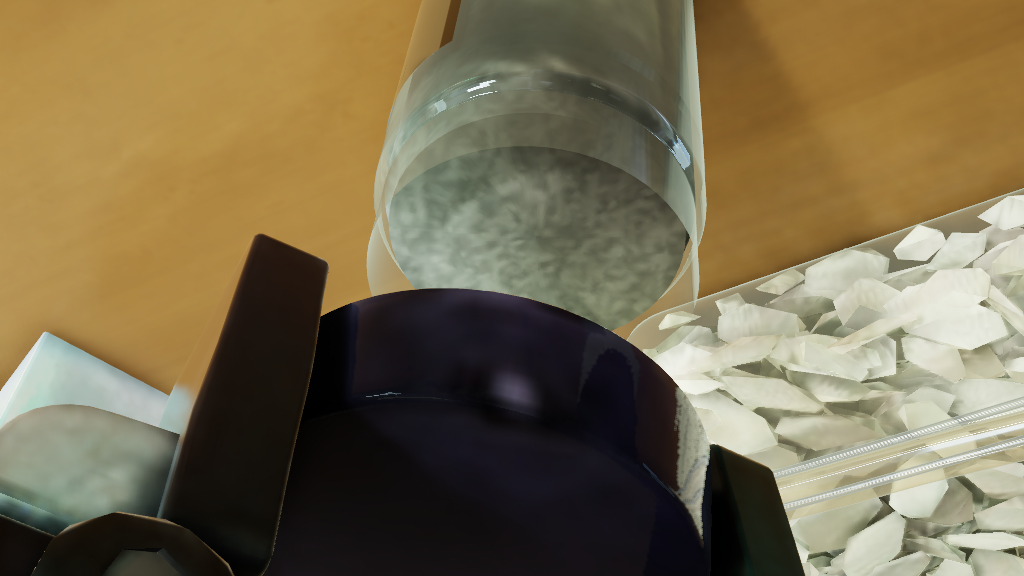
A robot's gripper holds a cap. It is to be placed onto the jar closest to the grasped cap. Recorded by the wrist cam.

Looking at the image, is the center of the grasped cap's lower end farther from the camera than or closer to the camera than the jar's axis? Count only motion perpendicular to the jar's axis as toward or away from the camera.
Closer
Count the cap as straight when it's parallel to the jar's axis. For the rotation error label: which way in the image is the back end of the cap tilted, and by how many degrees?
Left, 3°
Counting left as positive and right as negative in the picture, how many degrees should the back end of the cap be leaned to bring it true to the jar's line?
-3°
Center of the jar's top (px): (536, 238)
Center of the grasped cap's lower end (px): (479, 459)
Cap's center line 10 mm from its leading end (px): (462, 543)
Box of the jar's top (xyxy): [387, 111, 686, 343]
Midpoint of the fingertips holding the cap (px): (481, 419)
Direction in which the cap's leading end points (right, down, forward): [0.13, -0.66, 0.74]
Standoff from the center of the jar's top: 38.5 mm
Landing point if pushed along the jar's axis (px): (510, 212)
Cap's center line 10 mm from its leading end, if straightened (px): (468, 544)
